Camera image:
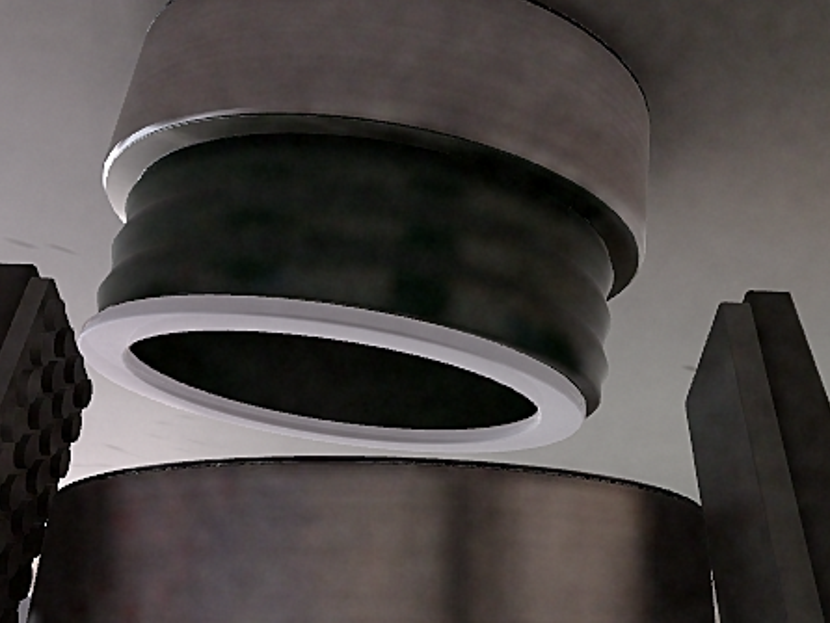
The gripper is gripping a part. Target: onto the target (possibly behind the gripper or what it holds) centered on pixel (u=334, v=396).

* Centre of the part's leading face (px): x=386, y=514
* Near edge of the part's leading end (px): x=409, y=455
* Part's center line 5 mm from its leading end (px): x=383, y=565
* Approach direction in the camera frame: [0.11, -0.86, 0.50]
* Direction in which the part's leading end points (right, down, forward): [0.01, -0.86, 0.50]
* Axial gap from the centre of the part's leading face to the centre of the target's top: 12.4 mm
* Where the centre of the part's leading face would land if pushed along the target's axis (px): x=404, y=399

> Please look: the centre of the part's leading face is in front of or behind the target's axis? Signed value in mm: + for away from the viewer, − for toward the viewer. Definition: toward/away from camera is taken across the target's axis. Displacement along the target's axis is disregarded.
-4.0

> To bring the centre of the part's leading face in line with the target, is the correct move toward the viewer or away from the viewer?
Away

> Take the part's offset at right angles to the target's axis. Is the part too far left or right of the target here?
right
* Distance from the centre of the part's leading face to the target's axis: 8.9 mm
